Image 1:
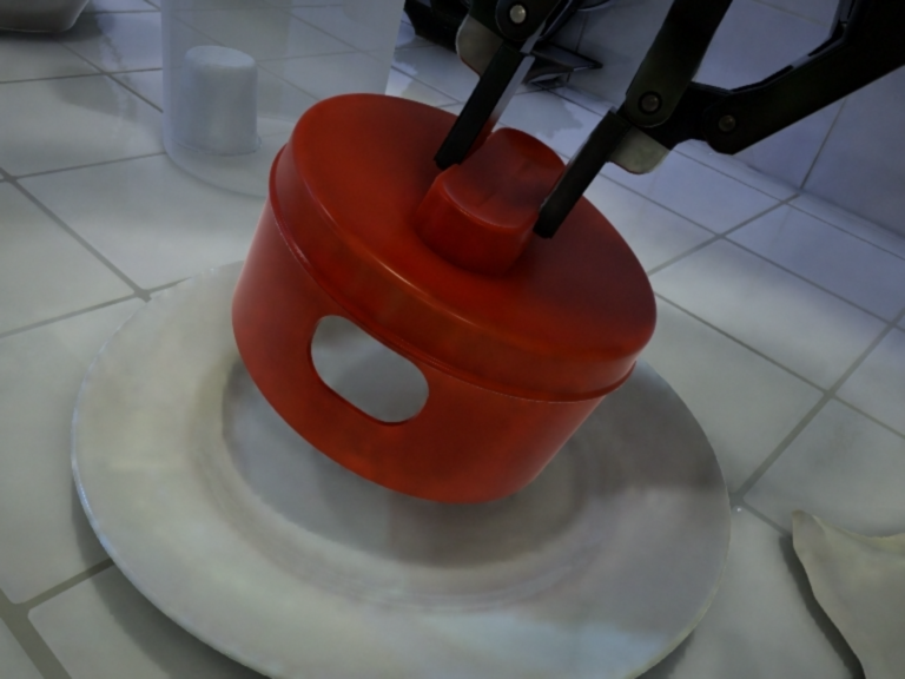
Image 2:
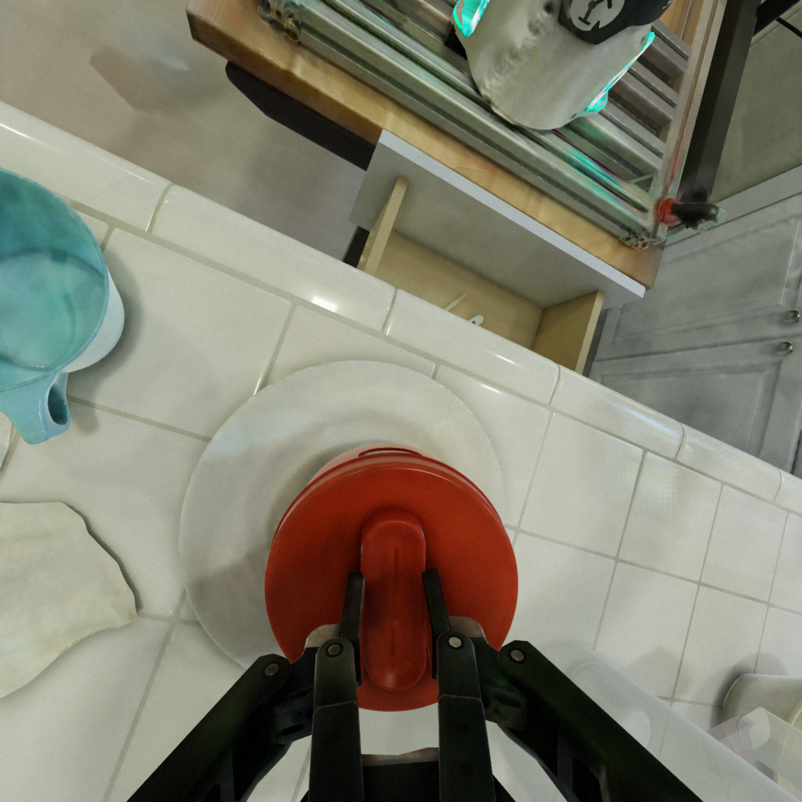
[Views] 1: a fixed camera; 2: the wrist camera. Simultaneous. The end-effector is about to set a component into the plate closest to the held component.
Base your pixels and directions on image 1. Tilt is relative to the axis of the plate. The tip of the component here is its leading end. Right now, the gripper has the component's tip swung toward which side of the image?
Left
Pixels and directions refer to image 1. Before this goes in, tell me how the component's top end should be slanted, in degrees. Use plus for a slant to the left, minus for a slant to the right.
+14°
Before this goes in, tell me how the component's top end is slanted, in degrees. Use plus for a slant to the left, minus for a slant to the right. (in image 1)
-14°
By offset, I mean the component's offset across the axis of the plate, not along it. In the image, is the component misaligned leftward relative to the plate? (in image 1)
Yes
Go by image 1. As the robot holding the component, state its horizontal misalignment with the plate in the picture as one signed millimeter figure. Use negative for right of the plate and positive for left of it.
+8 mm
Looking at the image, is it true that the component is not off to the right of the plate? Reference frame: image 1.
Yes
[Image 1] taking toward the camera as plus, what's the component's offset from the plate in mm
-9 mm
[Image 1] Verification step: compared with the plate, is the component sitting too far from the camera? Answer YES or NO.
YES
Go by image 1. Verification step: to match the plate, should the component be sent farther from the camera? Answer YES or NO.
NO
